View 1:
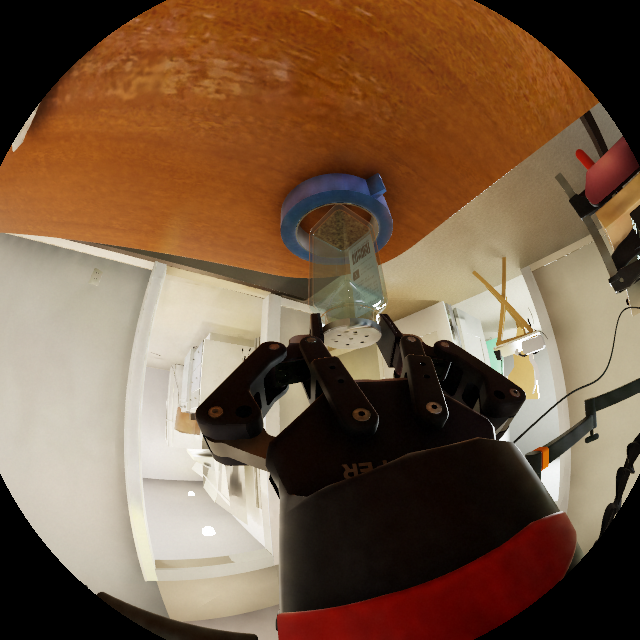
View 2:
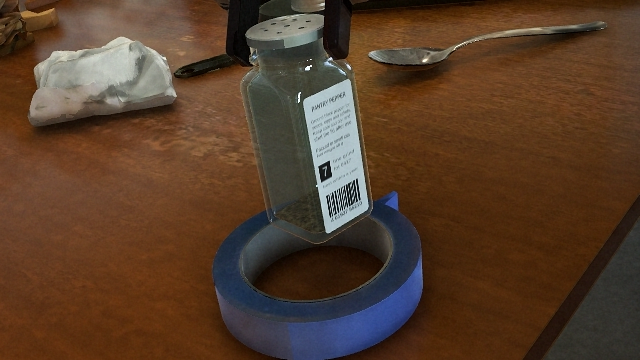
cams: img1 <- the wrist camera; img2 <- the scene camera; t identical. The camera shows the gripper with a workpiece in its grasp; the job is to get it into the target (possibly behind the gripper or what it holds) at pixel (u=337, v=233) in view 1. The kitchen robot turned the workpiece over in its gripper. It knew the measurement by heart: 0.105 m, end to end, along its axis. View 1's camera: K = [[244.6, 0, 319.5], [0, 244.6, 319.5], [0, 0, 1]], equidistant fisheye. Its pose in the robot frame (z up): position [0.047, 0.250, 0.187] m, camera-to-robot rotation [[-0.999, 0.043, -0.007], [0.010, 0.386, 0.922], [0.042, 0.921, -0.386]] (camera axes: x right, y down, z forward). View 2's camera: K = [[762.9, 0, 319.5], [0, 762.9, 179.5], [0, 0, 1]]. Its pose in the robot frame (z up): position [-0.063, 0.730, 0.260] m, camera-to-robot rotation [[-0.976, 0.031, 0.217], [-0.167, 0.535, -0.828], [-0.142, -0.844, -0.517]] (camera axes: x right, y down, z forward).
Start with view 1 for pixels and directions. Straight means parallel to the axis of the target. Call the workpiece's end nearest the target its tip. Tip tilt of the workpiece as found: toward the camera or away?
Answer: As found, the tip is tilted 5° away from the camera.
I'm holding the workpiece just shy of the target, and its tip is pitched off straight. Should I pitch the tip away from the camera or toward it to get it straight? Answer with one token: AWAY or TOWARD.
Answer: TOWARD
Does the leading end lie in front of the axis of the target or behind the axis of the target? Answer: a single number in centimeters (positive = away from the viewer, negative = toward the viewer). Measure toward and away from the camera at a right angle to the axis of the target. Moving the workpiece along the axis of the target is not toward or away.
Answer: -1.72
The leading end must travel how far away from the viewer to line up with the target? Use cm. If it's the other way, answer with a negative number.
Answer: 1.72
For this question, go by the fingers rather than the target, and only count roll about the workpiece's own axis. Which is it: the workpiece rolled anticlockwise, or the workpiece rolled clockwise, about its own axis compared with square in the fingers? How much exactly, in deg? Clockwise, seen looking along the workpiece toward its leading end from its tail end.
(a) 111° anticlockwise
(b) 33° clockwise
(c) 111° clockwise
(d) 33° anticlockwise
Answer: b
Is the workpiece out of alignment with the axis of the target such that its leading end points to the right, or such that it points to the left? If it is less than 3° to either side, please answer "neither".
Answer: neither
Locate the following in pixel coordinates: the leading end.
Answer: (340, 227)
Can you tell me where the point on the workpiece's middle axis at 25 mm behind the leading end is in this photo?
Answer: (342, 247)
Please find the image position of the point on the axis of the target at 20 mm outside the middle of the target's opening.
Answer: (339, 249)
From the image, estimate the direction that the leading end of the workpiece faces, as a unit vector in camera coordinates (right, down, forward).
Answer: [-0.01, -0.89, 0.46]
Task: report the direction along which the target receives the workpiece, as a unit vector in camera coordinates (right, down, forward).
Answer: [-0.04, -0.92, 0.39]
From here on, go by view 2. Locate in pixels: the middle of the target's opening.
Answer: (315, 251)
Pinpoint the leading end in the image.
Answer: (321, 218)
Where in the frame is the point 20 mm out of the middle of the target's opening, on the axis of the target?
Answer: (309, 219)
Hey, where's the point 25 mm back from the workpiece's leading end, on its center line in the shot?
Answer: (313, 176)
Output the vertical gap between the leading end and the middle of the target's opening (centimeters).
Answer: 0.84
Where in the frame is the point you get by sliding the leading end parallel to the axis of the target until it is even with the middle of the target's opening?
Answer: (323, 231)
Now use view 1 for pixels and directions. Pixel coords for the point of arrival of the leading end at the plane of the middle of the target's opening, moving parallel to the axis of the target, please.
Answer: (340, 220)
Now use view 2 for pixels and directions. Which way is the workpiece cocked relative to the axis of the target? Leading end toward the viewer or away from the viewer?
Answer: toward
